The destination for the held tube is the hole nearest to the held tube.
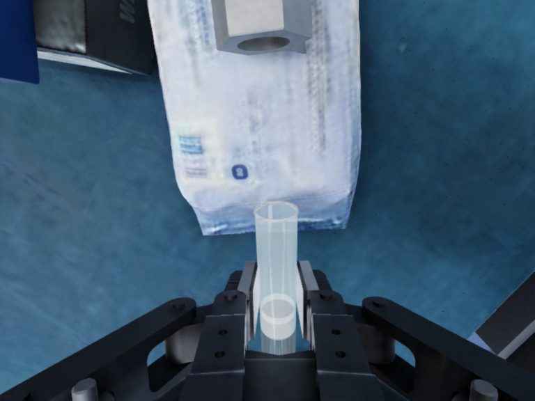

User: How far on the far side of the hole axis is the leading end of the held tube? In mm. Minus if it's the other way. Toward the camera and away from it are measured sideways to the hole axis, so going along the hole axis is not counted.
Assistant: -9.1
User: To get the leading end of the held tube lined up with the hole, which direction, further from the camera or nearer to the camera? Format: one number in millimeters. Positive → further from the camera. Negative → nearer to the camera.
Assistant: 9.1
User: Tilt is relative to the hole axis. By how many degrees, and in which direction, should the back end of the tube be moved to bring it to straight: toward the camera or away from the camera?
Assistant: 8°, toward the camera
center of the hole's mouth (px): (263, 44)
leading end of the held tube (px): (276, 209)
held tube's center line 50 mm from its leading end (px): (277, 294)
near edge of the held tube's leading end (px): (276, 219)
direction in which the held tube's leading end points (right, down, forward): [-0.03, -0.92, -0.40]
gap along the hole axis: 71.5 mm
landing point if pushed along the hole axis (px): (262, 38)
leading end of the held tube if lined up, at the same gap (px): (276, 203)
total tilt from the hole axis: 9°
